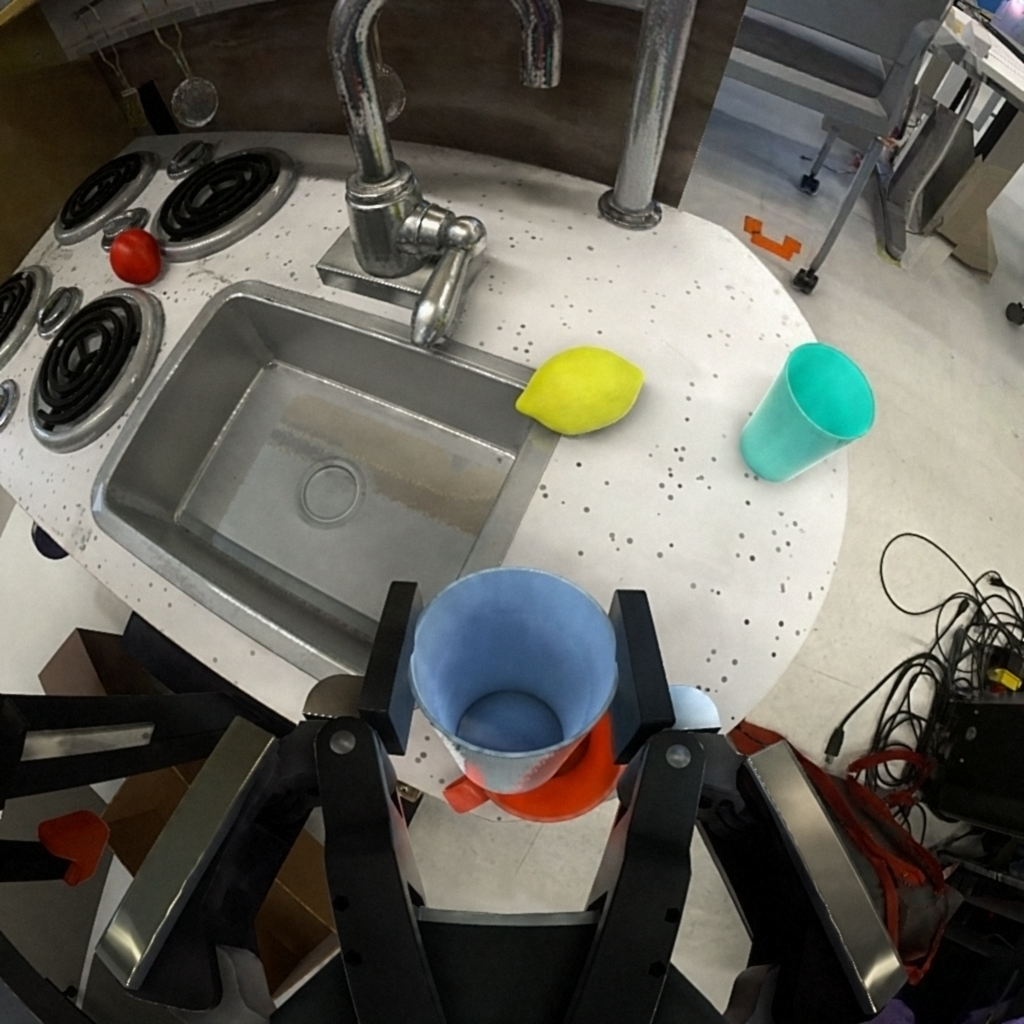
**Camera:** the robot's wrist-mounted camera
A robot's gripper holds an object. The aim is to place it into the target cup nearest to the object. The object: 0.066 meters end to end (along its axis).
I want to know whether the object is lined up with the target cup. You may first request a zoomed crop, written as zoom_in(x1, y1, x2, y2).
zoom_in(300, 600, 700, 1000)
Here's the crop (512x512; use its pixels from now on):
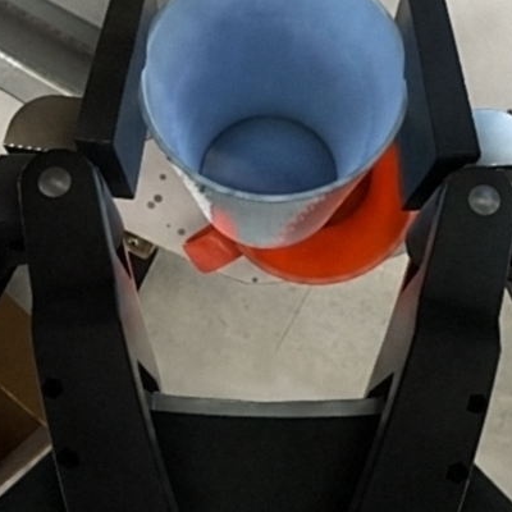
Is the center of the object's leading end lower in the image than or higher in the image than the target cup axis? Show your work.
Leading end at (268, 179), target cup at (319, 190)
Gap along the axis ≈ 14.1 mm
Pushed straight in, it lands at (268, 172)
Its miss has a component of 17.9 px up in the image
Scale that way ≈ 3.4 px/mm
Offset = 17.9 / 3.4 = 5.3 mm
Final answer: higher
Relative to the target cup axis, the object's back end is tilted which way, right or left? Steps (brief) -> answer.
Leading end at (268, 179)
50 mm back along its center line: (272, 102)
If it were straight, that would be at (264, 217)
The difference has a component of 7.1 px right
At about 5.27 px/mm, that's 7.1 / 5.27 = 1.3 mm
Its back end leans asin(1.3 / 50) = 1° that way, so its leading end points left
Final answer: right
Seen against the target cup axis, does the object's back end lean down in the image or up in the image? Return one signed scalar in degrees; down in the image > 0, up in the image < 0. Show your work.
Leading end at (268, 179)
50 mm back along its center line: (272, 102)
If it were straight, that would be at (264, 217)
The difference has a component of 112.4 px up in the image
At about 5.08 px/mm, that's 112.4 / 5.08 = 22.1 mm
Its back end leans asin(22.1 / 50) = 26° that way, so its leading end points down in the image
Final answer: -26
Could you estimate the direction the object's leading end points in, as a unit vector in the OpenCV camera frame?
[-0.02, 0.68, 0.73]
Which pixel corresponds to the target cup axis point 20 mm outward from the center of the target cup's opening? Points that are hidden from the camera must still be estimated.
(324, 202)
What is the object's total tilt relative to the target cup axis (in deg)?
26
